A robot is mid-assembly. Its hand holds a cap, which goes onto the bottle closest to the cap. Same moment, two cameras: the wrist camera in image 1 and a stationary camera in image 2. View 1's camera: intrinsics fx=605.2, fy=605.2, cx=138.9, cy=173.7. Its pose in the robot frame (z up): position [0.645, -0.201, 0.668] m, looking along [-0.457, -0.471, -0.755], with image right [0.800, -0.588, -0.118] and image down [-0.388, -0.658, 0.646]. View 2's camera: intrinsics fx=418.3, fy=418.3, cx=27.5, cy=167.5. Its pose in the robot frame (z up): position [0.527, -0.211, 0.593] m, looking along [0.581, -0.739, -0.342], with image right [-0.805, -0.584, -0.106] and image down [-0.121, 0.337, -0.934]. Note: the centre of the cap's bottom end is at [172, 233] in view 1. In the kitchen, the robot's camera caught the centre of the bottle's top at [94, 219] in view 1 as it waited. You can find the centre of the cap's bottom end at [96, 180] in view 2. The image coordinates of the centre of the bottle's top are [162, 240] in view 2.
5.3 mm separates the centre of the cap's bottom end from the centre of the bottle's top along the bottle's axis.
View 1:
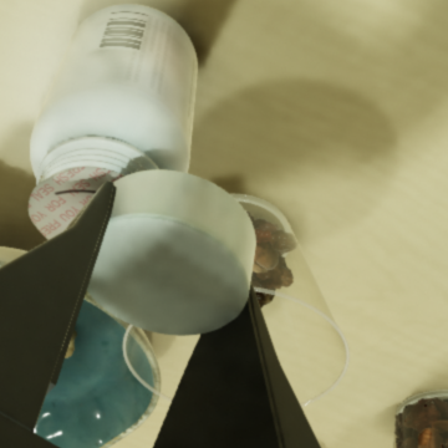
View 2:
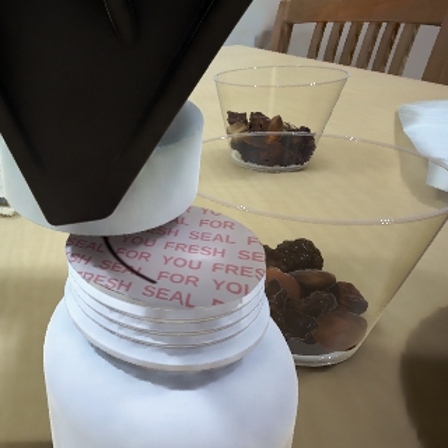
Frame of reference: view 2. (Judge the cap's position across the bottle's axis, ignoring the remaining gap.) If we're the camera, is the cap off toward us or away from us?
away from us
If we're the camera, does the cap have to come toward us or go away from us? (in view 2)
toward us
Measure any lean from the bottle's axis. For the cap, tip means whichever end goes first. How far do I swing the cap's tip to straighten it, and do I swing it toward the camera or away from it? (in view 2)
6°, toward the camera
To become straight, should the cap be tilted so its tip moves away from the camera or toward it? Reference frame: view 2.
It should be tilted so its tip moves toward the camera.
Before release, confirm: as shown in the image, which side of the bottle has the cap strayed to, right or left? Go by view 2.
Left
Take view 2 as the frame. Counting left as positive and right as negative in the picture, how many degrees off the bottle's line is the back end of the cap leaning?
-2°
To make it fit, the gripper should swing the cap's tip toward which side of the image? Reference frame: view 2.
Right
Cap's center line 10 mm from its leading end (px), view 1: [165, 260]
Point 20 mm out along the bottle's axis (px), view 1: [80, 274]
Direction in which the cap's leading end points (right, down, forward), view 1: [0.24, -0.62, 0.75]
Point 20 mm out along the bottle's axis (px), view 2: [162, 142]
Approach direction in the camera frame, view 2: [0.11, 0.93, 0.34]
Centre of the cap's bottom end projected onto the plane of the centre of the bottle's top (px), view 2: [98, 200]
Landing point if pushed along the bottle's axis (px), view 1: [174, 219]
